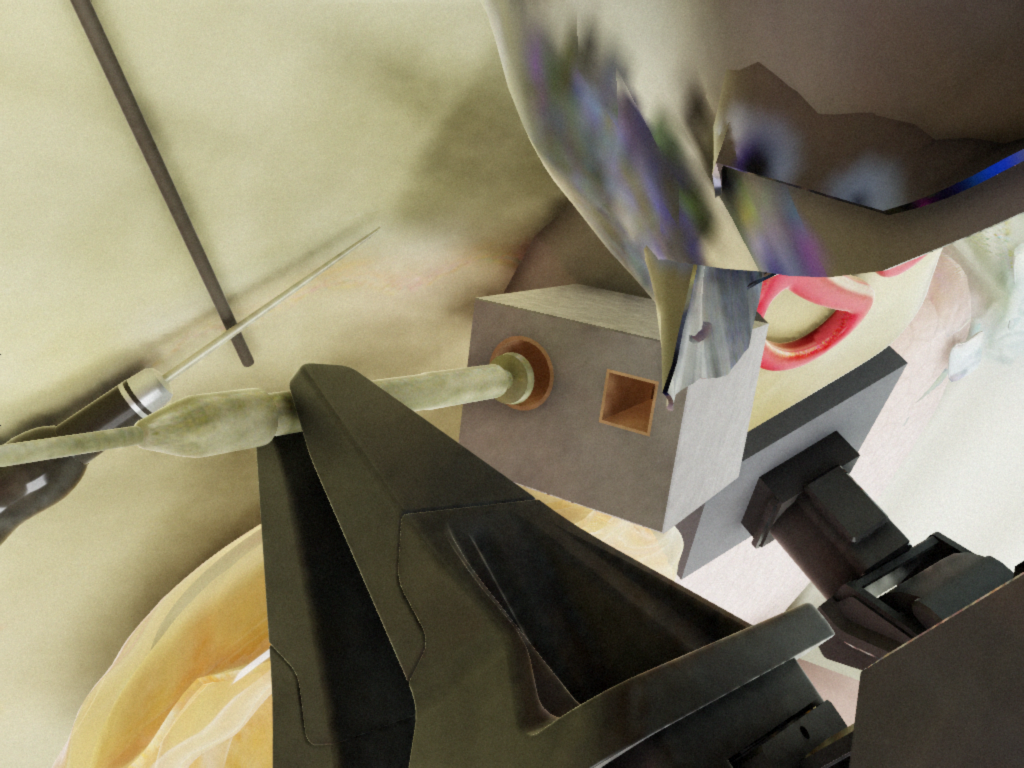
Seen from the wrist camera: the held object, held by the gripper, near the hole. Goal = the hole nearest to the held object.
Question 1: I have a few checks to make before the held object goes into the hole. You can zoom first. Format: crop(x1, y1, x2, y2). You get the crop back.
crop(340, 260, 600, 520)
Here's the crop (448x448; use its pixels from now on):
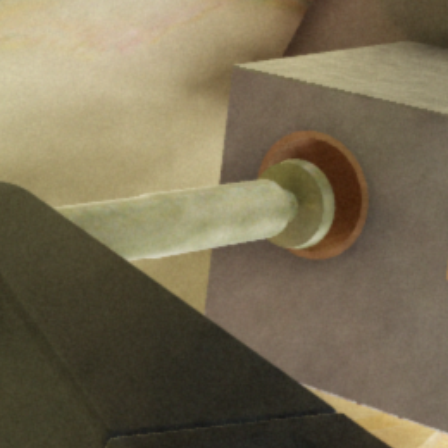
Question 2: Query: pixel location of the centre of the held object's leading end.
[304, 202]
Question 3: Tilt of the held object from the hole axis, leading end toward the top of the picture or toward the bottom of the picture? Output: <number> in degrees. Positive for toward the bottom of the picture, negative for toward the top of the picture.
4
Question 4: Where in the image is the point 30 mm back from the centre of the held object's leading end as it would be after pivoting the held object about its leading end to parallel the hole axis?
[156, 245]
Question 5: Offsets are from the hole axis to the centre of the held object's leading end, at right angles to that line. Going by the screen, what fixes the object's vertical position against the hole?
Bring it higher
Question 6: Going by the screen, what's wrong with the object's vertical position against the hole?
It's low
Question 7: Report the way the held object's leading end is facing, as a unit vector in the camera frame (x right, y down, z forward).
[0.53, -0.09, 0.84]
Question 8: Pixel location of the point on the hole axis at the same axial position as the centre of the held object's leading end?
[288, 201]
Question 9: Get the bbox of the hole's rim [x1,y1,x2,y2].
[262, 137, 362, 252]
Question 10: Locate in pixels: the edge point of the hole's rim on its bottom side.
[327, 251]
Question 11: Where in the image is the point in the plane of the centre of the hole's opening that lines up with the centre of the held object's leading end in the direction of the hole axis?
[326, 196]
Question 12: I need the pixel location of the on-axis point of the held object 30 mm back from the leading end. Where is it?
[152, 225]
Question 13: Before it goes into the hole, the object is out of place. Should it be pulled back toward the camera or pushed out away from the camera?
Pushed out
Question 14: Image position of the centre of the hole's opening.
[311, 195]
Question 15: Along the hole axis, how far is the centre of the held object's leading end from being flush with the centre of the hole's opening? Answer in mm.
5.3 mm
